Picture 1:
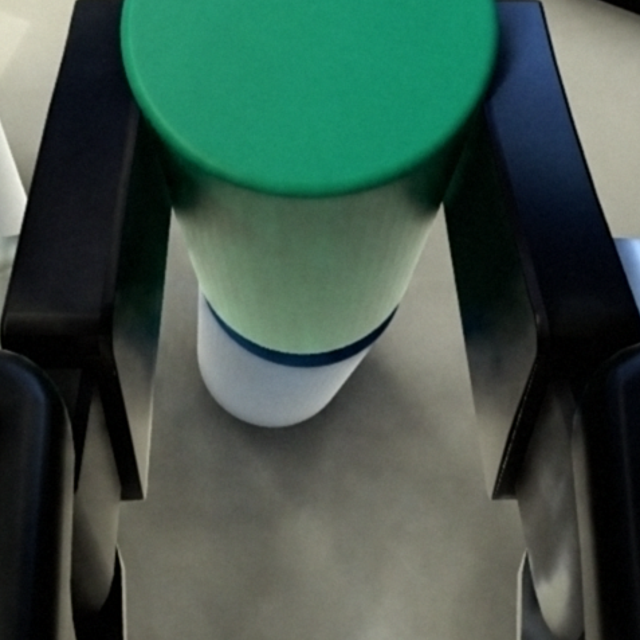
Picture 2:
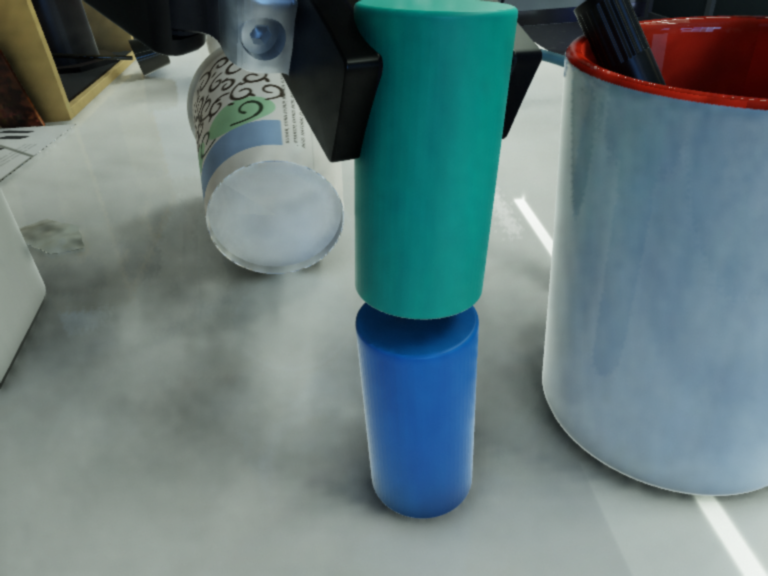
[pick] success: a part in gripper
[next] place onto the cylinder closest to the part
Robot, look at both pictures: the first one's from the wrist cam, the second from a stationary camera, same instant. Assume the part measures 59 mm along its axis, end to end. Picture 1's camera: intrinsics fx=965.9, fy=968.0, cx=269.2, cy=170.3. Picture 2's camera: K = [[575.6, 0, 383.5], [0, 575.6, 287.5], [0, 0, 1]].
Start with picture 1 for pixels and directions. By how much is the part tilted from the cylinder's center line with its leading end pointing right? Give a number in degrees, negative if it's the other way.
+5
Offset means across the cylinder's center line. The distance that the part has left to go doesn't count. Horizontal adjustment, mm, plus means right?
1 mm
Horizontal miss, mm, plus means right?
-1 mm
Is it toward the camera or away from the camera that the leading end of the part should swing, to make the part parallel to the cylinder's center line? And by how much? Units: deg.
toward, 2 deg
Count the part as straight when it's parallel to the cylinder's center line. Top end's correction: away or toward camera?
away
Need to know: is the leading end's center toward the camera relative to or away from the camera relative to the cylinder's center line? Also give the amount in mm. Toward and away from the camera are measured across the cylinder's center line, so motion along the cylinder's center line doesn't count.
toward, 1 mm
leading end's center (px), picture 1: (303, 245)
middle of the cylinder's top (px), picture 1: (303, 262)
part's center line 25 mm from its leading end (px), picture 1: (304, 177)
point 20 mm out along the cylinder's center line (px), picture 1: (319, 213)
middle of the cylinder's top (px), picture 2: (416, 316)
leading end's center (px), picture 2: (418, 285)
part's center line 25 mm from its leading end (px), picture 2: (424, 183)
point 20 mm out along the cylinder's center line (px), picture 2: (414, 243)
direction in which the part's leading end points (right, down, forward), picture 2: [-0.02, 0.86, 0.51]
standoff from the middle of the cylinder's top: 8 mm
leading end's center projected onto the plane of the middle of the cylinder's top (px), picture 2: (418, 314)
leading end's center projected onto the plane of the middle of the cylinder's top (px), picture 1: (297, 263)
